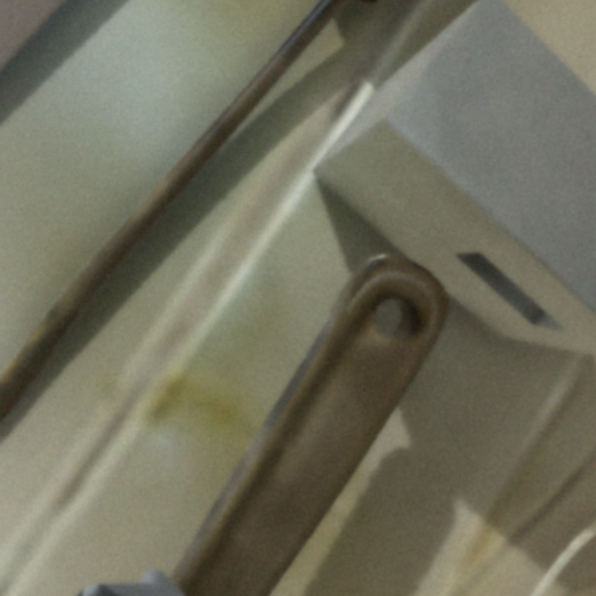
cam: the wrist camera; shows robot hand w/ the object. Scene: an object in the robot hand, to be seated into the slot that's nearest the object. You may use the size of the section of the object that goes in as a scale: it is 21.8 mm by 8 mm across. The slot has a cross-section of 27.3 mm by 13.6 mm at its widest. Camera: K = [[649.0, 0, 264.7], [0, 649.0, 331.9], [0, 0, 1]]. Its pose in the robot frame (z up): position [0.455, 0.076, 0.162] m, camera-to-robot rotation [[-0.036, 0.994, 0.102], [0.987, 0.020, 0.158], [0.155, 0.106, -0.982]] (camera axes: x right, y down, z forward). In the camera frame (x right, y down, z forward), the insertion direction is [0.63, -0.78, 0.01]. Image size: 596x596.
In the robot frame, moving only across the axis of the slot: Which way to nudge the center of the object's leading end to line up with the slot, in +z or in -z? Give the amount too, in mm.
5.8 mm -z

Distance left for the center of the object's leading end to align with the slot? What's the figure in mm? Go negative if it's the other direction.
-18.5

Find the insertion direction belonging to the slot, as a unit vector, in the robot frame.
[-0.79, 0.61, 0.00]

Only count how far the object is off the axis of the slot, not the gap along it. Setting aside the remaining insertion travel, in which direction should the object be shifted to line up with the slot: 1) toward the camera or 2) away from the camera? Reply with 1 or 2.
2

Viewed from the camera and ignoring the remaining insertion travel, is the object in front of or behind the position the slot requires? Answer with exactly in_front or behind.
in_front

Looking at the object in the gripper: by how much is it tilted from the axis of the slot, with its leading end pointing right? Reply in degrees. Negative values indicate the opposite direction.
-5.5

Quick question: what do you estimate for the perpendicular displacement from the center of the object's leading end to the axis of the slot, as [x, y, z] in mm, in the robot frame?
[13.5, 17.7, -5.8]

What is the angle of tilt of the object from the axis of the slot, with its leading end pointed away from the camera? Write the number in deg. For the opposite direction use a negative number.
-2.7
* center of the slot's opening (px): [508, 291]
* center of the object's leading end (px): [419, 267]
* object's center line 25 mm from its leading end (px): [355, 364]
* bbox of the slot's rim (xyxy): [453, 252, 566, 330]
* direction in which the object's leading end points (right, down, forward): [0.54, -0.84, -0.01]
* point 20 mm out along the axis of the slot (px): [454, 358]
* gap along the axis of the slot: 11.0 mm
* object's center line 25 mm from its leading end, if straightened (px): [346, 357]
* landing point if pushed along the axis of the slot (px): [451, 227]
